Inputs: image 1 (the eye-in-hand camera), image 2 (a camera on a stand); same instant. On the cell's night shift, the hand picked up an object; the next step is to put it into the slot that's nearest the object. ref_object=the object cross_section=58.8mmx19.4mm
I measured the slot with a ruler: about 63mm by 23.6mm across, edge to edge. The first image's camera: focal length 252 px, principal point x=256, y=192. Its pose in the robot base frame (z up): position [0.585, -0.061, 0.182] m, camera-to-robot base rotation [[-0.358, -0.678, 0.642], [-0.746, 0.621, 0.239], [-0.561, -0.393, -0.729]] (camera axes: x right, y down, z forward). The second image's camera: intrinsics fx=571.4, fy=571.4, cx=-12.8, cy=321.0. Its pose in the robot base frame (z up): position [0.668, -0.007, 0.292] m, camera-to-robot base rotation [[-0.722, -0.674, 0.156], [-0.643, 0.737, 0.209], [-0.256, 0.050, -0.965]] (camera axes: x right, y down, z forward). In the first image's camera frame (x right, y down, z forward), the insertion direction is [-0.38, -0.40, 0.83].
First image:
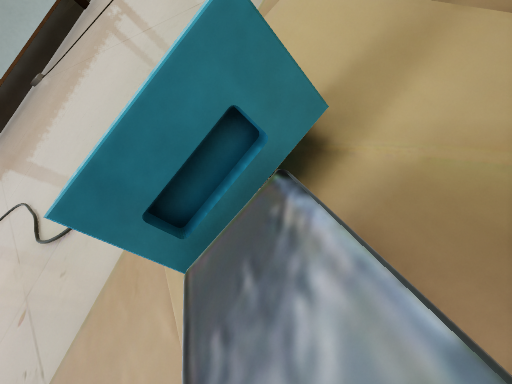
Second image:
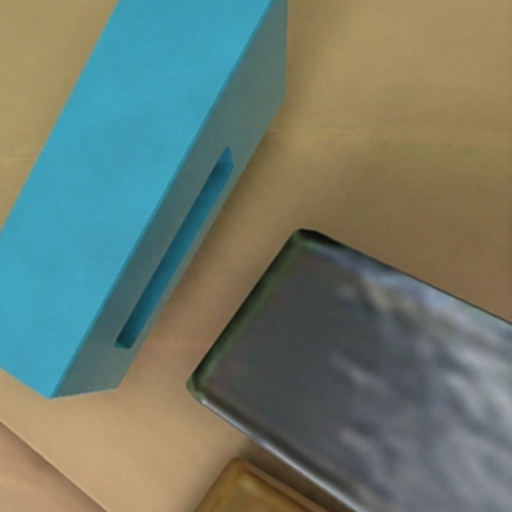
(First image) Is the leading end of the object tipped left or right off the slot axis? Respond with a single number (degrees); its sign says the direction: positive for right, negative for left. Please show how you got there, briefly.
Leading end at x=245, y=230
50 mm back along its center line: x=289, y=347
If it were straight, that would be at x=315, y=341
The difference has a component of 27.7 px left
At about 3.98 px/mm, that's 27.7 / 3.98 = 7.0 mm
Its rear end leans asin(7.0 / 50) = 8° that way, so its leading end points right
=> 8
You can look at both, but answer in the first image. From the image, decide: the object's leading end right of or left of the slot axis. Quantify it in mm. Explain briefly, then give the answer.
Leading end at x=245, y=230, slot at x=207, y=177
Gap along the axis ≈ 22.5 mm
Pushed straight in, it lands at x=229, y=205
Its miss has a component of 20.1 px right
Scale that way ≈ 2.15 px/mm
Offset = 20.1 / 2.15 = 9.3 mm
=> 9.3 mm right
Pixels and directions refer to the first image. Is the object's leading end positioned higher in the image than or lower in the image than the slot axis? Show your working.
Leading end at x=245, y=230, slot at x=207, y=177
Gap along the axis ≈ 22.5 mm
Pushed straight in, it lands at x=229, y=205
Its miss has a component of 32.2 px down in the image
Scale that way ≈ 1.96 px/mm
Offset = 32.2 / 1.96 = 16.4 mm
=> Lower
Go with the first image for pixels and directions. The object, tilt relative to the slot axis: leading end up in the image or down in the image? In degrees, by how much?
1° down
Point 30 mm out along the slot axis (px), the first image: x=226, y=208
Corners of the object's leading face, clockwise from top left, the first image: x=278, y=166, x=306, y=191, x=217, y=286, x=184, y=270
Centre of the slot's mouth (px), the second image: x=175, y=255
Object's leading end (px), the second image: x=242, y=312
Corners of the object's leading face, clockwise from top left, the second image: x=296, y=224, x=301, y=239, x=194, y=388, x=181, y=386
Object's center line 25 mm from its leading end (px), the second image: x=321, y=358
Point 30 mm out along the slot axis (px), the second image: x=275, y=302
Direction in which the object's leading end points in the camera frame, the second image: [-0.67, -0.54, 0.51]
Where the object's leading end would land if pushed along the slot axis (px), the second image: x=175, y=279
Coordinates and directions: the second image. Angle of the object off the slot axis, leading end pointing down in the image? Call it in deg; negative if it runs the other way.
-4
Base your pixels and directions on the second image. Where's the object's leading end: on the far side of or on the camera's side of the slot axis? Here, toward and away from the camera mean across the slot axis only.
Far side
